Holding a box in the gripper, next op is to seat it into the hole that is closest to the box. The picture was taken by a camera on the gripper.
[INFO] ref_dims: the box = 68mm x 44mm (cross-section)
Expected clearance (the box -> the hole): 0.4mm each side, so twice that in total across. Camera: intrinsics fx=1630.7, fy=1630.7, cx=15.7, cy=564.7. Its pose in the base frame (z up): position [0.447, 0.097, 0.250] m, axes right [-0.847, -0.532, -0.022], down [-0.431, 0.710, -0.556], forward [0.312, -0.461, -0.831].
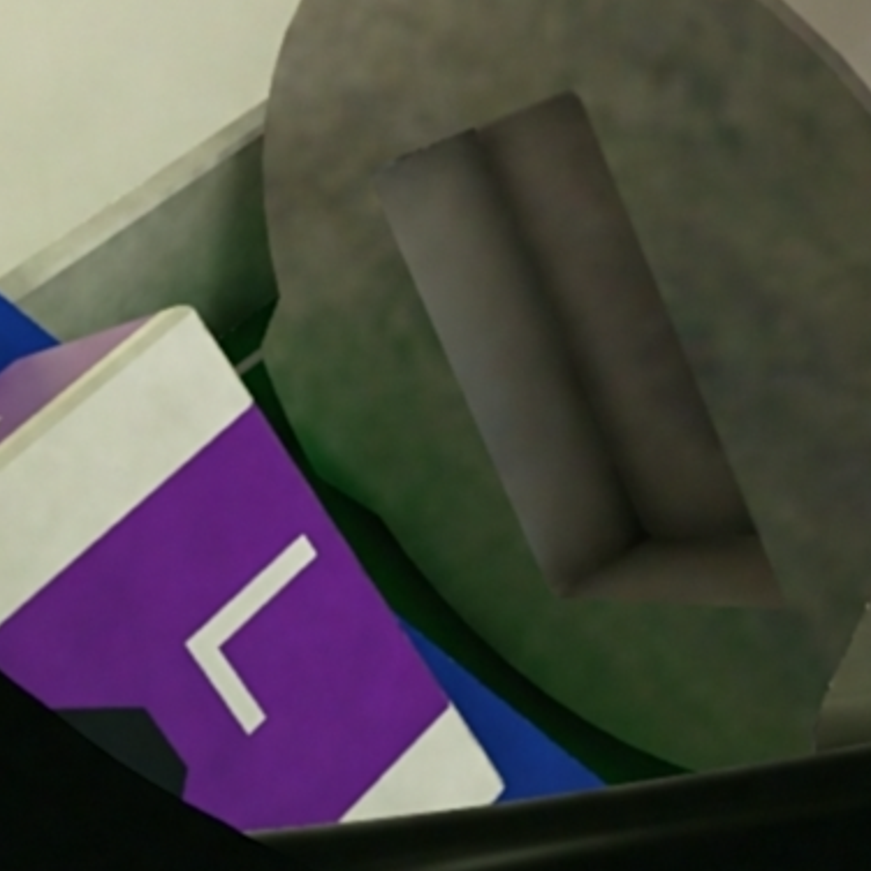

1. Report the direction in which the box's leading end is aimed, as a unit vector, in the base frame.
[-0.23, -0.97, 0.04]

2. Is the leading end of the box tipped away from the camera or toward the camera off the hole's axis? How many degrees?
2° away

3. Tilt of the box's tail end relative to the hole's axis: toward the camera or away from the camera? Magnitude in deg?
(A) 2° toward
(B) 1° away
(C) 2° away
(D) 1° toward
A

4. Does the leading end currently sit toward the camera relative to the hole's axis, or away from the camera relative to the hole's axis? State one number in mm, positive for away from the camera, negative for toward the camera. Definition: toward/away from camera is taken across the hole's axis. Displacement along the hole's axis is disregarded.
-0.8

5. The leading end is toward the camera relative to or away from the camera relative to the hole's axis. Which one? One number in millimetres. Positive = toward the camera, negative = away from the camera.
0.8

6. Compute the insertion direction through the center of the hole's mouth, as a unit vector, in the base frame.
[-0.41, -0.91, 0.00]

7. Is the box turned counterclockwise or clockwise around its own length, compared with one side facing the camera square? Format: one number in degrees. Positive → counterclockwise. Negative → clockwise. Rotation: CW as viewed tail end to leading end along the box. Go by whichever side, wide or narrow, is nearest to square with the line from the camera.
-20

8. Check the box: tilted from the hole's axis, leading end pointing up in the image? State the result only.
yes

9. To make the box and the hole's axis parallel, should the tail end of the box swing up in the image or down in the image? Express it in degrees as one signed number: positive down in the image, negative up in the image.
-11

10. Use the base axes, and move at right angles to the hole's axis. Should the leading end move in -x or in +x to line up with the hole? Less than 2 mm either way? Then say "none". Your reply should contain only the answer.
none

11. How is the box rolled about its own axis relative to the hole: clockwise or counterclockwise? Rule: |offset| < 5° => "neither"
neither
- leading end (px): (251, 559)
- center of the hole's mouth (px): (562, 374)
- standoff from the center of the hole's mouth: 52.4 mm
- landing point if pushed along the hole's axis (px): (565, 371)
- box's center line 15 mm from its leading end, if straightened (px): (152, 618)
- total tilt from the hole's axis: 11°
